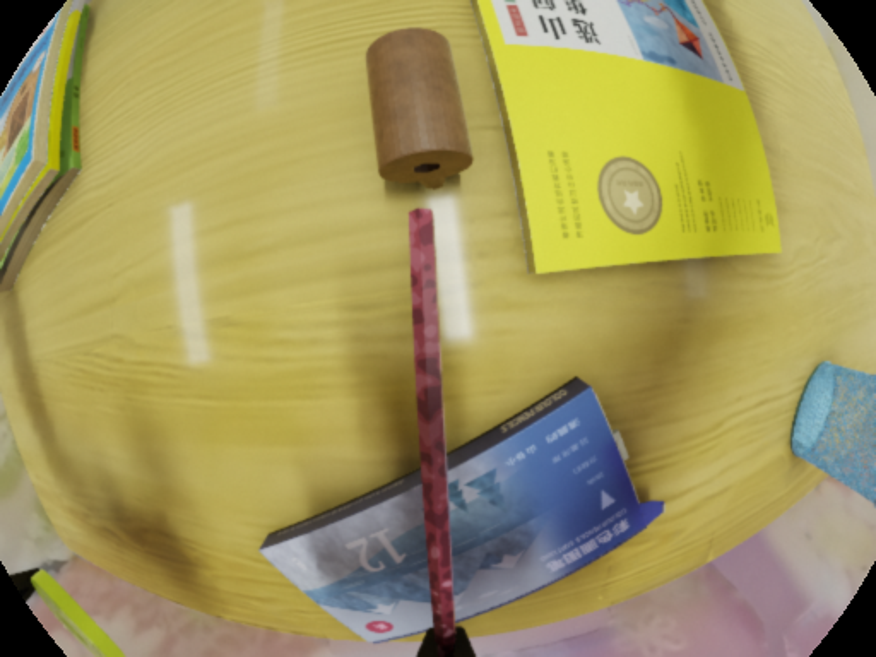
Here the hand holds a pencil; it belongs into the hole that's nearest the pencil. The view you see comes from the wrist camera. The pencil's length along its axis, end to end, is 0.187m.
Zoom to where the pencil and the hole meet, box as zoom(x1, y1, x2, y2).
zoom(270, 60, 540, 330)
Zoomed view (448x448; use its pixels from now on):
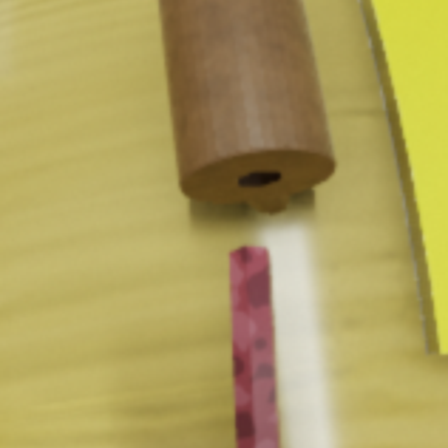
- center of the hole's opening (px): (258, 179)
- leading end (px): (250, 254)
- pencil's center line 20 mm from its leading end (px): (255, 373)
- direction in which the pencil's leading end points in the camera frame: [-0.05, -0.99, 0.09]
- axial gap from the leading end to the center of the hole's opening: 18 mm
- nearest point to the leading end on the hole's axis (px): (272, 268)
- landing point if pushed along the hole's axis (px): (235, 152)
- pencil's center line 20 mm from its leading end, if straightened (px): (268, 375)
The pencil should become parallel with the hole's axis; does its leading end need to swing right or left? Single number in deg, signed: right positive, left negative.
-5
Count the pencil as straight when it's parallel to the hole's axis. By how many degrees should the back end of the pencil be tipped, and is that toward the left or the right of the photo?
5°, toward the right.
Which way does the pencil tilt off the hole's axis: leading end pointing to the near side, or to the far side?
far side
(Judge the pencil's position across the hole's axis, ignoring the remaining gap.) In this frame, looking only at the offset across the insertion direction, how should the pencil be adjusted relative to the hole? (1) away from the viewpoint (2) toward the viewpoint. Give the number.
1
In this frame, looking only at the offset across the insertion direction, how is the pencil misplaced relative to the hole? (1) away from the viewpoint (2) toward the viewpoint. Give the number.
2
